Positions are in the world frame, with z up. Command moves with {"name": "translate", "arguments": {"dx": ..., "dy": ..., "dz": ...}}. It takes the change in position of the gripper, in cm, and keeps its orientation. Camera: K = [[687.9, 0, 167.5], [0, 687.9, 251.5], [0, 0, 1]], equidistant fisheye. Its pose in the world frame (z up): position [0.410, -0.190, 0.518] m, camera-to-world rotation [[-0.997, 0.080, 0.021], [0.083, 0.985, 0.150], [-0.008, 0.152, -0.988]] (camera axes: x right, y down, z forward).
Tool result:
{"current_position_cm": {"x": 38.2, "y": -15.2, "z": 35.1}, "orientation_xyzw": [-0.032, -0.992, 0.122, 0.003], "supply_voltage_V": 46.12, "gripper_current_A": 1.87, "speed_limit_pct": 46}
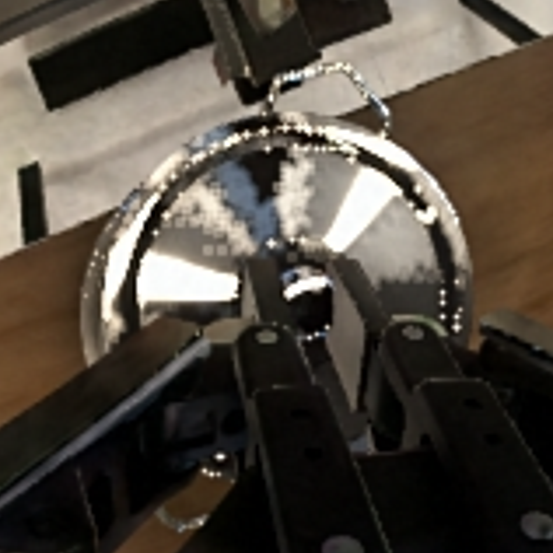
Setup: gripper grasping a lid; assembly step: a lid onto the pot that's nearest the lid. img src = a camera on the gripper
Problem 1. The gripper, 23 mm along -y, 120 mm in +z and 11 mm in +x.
{"name": "translate", "arguments": {"dx": 1.1, "dy": -2.3, "dz": 12.0}}

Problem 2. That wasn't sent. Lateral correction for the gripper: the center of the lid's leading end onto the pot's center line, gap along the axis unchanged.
{"name": "translate", "arguments": {"dx": 0.8, "dy": 0.7, "dz": 0.0}}
